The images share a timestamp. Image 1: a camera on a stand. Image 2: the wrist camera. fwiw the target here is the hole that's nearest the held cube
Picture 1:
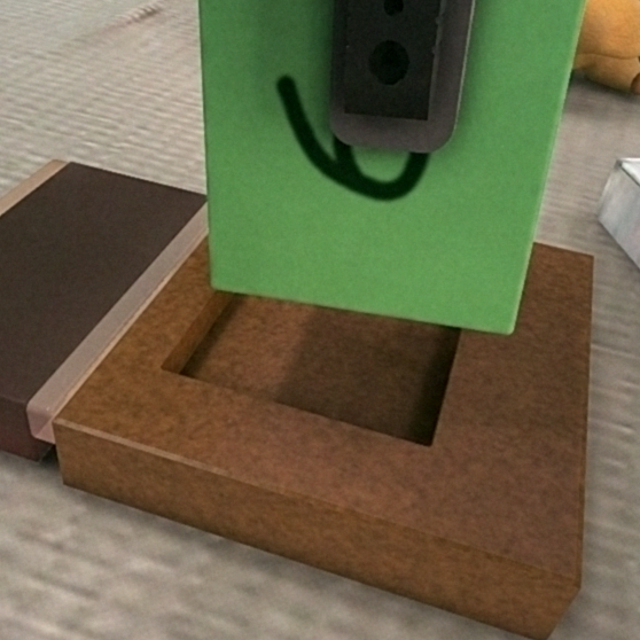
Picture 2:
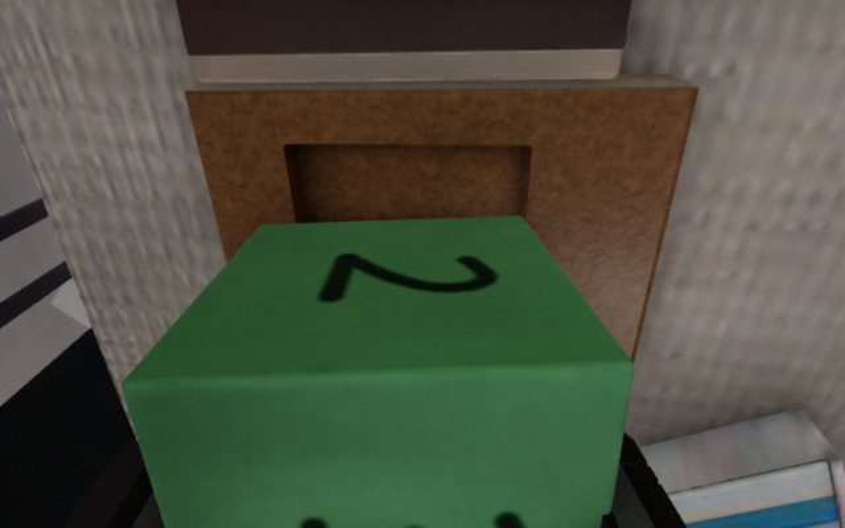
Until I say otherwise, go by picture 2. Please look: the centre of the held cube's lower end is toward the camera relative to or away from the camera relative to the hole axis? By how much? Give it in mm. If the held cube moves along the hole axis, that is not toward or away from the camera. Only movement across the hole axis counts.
10.4 mm away

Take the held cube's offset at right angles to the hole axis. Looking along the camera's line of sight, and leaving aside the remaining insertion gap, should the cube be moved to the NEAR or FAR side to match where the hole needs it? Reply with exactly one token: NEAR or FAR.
NEAR

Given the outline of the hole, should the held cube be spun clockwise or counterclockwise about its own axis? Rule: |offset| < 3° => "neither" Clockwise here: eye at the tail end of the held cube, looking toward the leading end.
neither

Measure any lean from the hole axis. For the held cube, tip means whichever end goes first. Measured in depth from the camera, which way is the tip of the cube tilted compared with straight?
Away from the camera

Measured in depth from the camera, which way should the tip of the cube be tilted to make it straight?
Toward the camera
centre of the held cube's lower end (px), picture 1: (383, 254)
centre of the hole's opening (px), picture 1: (330, 326)
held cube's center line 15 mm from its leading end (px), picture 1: (389, 194)
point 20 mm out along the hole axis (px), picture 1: (339, 263)
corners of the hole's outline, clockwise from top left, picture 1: (255, 236), (472, 290), (431, 448), (159, 368)
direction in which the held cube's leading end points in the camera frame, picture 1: [-0.02, 0.82, 0.57]
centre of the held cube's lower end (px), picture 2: (398, 332)
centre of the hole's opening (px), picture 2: (409, 254)
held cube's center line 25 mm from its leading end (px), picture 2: (396, 388)
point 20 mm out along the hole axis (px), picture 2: (400, 288)
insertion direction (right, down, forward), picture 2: [0.09, -0.48, 0.87]
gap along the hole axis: 26.0 mm
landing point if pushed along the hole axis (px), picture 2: (409, 283)
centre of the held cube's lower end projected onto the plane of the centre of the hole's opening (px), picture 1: (366, 337)

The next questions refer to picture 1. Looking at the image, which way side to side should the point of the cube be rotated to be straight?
Left

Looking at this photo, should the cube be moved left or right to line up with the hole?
It should be moved left.

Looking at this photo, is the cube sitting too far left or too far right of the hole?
It's sitting too far right.
